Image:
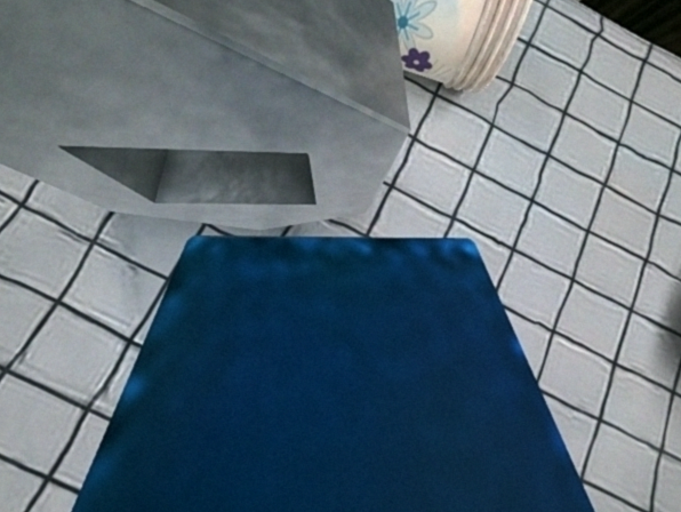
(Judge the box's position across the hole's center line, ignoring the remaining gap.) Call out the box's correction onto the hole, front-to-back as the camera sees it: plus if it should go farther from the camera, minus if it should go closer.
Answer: +14.5 mm
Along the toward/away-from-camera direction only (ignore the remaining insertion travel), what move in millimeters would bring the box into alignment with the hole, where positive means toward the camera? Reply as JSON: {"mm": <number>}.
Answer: {"mm": -14.5}
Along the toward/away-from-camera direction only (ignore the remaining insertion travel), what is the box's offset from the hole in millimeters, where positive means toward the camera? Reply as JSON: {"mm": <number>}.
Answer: {"mm": 14.5}
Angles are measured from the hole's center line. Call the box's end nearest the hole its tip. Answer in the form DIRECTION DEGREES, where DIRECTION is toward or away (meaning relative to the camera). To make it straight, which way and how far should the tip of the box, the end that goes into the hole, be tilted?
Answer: toward 21
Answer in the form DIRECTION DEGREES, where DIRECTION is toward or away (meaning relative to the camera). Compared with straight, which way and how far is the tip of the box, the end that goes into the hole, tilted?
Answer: away 21
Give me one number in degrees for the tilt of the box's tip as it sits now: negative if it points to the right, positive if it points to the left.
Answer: -4°
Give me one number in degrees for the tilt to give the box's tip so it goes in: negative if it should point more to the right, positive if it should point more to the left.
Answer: +4°
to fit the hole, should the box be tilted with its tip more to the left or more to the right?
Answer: left
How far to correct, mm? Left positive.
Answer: 31.2 mm
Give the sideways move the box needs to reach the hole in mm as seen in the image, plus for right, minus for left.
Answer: -31.2 mm
